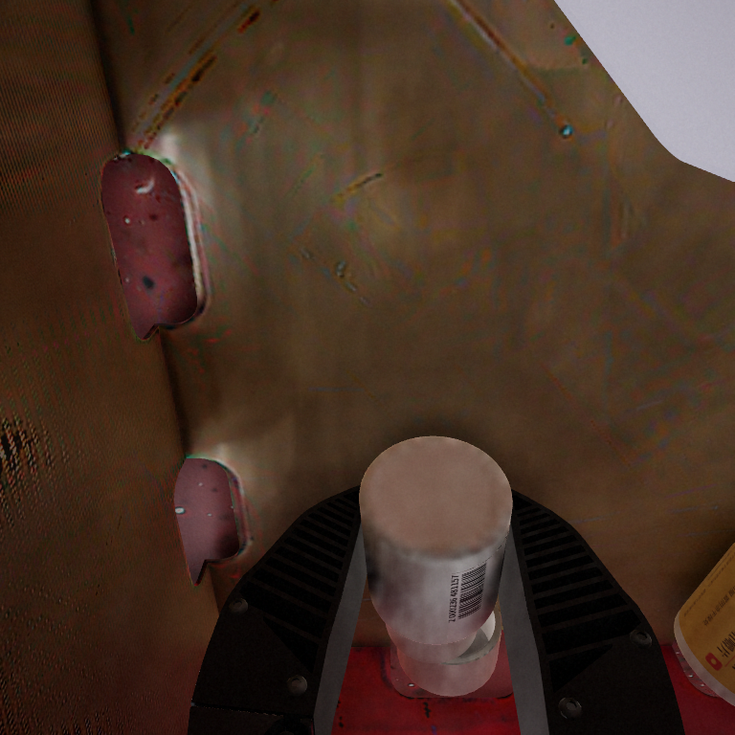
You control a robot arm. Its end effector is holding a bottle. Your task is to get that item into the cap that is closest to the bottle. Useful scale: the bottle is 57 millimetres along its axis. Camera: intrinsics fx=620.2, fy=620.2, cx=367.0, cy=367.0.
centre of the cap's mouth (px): [448, 616]
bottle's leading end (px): [431, 616]
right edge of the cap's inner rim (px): [495, 620]
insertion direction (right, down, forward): [0.03, 0.87, 0.50]
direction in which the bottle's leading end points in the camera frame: [0.05, 0.75, 0.66]
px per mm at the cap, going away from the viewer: 2.9
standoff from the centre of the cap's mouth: 3 mm
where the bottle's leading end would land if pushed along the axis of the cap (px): [431, 623]
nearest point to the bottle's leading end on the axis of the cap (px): [448, 608]
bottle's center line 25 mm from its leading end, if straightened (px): [433, 551]
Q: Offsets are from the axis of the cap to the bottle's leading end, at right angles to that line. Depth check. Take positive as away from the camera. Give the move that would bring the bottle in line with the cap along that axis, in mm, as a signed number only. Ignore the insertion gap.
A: +3
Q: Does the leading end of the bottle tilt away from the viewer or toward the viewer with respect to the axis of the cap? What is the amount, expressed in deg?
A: 12° away
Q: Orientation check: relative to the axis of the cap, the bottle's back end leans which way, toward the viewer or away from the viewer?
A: toward
